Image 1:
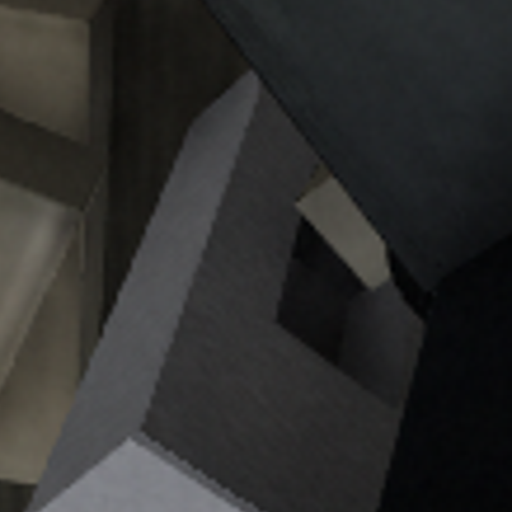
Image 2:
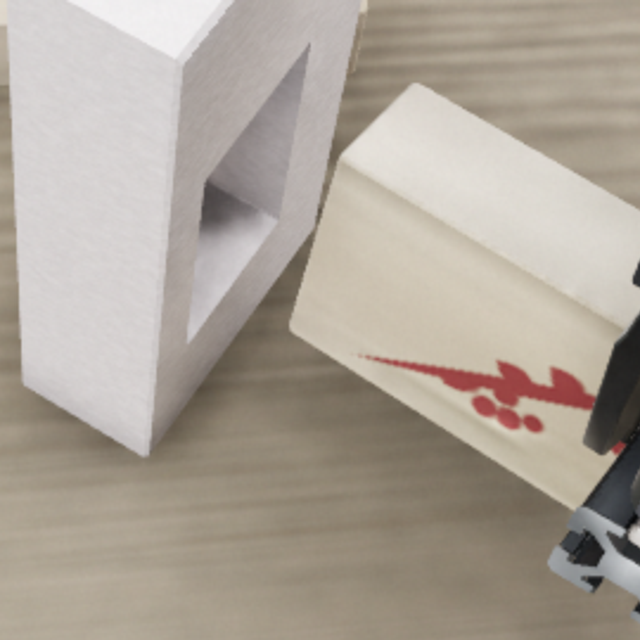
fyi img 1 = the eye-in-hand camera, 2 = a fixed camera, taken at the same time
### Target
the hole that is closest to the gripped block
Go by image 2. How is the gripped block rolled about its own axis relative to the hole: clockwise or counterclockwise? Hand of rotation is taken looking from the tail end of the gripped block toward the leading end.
clockwise

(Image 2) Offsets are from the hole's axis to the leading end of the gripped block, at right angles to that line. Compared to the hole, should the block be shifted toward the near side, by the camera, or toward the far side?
Toward the near side, 6.4 mm.

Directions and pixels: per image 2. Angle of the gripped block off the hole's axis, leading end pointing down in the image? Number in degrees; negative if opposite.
-2

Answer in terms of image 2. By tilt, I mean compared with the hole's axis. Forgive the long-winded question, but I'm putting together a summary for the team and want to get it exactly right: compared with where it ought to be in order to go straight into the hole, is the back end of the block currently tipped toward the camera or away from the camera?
Toward

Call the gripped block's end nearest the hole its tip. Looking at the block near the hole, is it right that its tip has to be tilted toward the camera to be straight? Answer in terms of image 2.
Yes

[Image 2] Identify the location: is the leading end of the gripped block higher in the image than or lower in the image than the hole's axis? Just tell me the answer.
higher

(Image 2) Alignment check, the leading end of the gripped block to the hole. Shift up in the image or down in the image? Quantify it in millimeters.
down, 4.6 mm
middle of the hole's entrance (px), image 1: (353, 280)
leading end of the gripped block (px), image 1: (361, 197)
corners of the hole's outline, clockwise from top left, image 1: (314, 164), (416, 247), (397, 412), (274, 322)
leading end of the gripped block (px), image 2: (346, 209)
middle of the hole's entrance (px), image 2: (245, 202)
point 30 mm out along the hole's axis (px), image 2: (490, 339)
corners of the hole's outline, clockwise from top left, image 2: (311, 40), (279, 220), (185, 347), (204, 181)
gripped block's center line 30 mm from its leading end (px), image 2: (584, 354)
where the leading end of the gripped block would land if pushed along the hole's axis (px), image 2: (277, 171)
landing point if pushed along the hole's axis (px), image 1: (315, 234)
